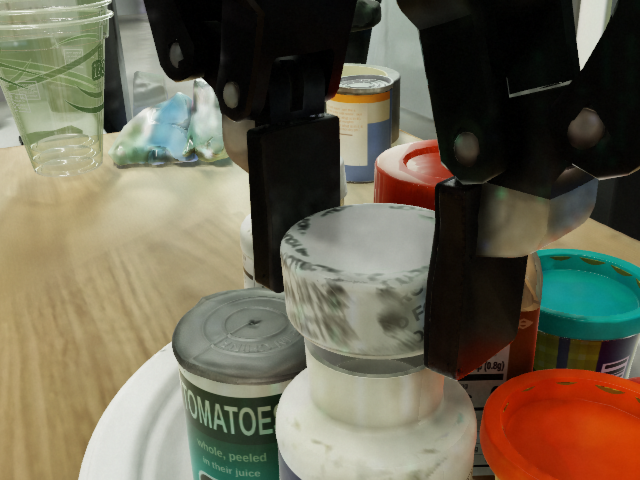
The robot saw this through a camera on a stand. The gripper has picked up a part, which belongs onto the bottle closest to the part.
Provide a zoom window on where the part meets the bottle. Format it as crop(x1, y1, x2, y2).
crop(240, 180, 500, 440)
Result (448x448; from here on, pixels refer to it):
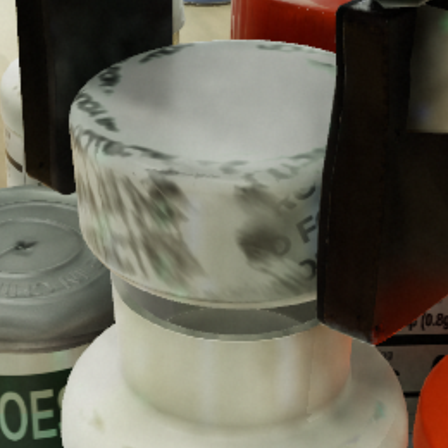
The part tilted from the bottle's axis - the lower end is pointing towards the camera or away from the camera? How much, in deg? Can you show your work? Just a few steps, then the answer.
If it were straight, the part would be seen about 60° from end-on
It's seen about 59° from end-on
Its upper end leans 60 - 59 = 1° towards the camera, so its lower end points away from the camera
So: Away, 1°
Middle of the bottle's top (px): (233, 268)
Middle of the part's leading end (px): (237, 225)
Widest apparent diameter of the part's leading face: 314 px
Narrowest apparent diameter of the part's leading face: 164 px
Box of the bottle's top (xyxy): [110, 207, 358, 341]
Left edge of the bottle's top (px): (109, 266)
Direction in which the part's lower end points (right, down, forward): [0.04, 0.90, 0.43]
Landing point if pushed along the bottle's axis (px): (237, 280)
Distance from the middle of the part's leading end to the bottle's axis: 2.8 mm
